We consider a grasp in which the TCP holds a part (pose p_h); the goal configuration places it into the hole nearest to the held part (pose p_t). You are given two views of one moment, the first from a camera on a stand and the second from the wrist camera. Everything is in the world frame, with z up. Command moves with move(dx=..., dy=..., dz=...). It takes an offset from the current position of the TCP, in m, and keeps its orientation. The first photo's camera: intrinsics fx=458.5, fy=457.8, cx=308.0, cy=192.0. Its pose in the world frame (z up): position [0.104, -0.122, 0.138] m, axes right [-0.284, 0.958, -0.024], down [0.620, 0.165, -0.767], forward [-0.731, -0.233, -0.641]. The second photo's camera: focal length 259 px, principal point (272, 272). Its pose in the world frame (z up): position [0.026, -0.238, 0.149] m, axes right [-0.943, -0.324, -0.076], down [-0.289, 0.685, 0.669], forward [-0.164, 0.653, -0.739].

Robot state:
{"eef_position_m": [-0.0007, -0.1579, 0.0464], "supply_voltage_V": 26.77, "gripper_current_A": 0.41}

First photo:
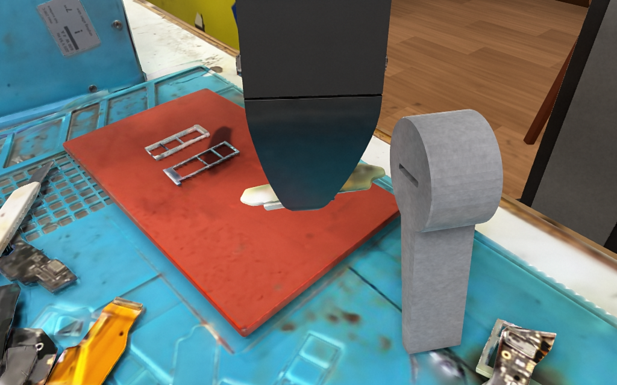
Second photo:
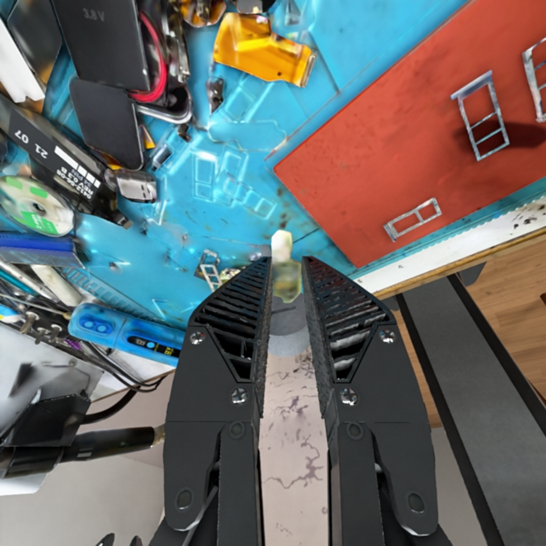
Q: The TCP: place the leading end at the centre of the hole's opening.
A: move(dx=0.0012, dy=0.0073, dz=0.0005)
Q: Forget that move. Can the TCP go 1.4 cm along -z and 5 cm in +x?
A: move(dx=0.0500, dy=0.0000, dz=-0.0140)
